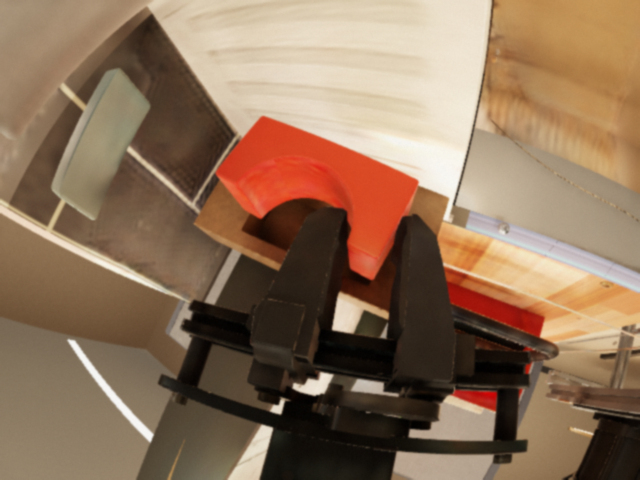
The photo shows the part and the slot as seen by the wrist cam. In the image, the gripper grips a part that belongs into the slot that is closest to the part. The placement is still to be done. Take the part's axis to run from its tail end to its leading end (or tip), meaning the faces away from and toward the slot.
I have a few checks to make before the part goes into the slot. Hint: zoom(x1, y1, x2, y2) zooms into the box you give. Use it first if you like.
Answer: zoom(140, 70, 490, 420)
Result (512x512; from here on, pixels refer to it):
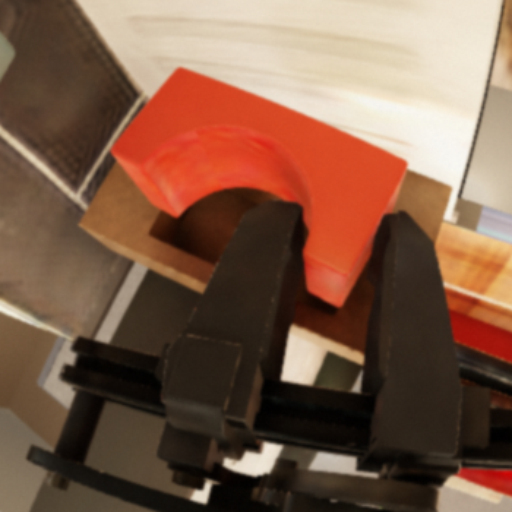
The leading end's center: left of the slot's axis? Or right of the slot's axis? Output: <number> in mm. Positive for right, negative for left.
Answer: 4.4
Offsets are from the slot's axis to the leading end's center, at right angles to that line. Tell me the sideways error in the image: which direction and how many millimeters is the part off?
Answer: Right, 4.4 mm
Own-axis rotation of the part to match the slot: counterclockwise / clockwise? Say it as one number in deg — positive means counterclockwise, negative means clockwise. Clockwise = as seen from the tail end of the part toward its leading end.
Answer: 6
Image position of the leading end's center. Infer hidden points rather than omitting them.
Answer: [266, 209]
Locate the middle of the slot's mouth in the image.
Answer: [256, 230]
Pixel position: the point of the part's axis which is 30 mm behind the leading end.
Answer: [249, 151]
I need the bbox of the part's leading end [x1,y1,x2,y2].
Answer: [151, 130, 390, 309]
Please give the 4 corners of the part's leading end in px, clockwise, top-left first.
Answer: [205, 130], [390, 217], [340, 309], [151, 204]
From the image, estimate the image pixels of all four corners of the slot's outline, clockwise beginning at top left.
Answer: [191, 157], [372, 225], [334, 317], [147, 234]
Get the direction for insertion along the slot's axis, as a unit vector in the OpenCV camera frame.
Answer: [0.12, 0.32, 0.94]
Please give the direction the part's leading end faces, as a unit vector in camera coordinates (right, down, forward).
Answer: [0.12, 0.33, 0.94]
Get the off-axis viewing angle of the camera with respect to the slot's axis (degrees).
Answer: 23°
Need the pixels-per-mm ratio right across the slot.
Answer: 3.4
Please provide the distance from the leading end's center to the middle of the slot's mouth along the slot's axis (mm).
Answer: 10.8 mm
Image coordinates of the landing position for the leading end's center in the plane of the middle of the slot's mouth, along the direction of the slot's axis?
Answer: [270, 224]
